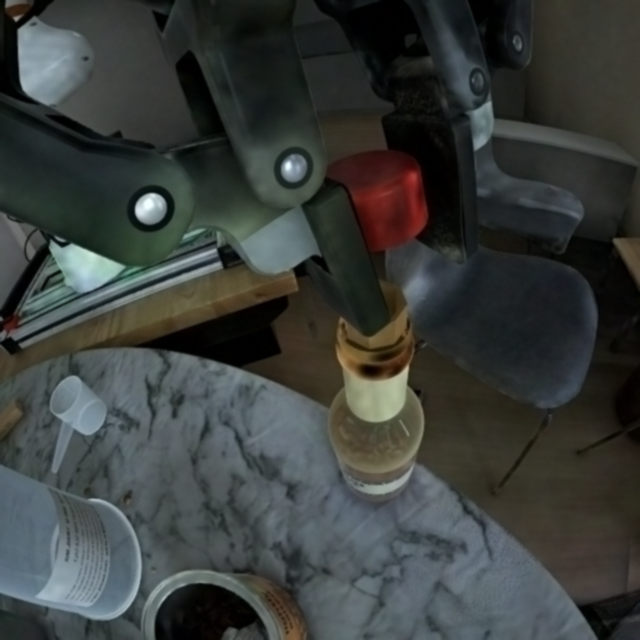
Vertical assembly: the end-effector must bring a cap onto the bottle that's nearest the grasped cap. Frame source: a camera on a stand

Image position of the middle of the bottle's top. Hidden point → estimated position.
(373, 300)
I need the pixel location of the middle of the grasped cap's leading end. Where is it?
(376, 220)
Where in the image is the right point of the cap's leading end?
(427, 211)
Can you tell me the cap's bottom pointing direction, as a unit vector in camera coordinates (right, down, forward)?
[0.32, 0.64, 0.71]
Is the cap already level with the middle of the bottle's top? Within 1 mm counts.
no
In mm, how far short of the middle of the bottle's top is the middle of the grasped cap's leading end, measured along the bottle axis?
26.6 mm
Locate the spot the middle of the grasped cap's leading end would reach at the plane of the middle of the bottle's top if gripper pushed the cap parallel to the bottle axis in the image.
(381, 300)
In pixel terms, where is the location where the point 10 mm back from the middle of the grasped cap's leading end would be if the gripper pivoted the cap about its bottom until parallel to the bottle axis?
(373, 182)
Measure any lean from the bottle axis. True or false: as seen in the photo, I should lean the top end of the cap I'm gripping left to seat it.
False
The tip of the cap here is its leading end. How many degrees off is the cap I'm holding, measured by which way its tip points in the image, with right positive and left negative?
9.2°
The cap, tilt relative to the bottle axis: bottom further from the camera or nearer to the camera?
further
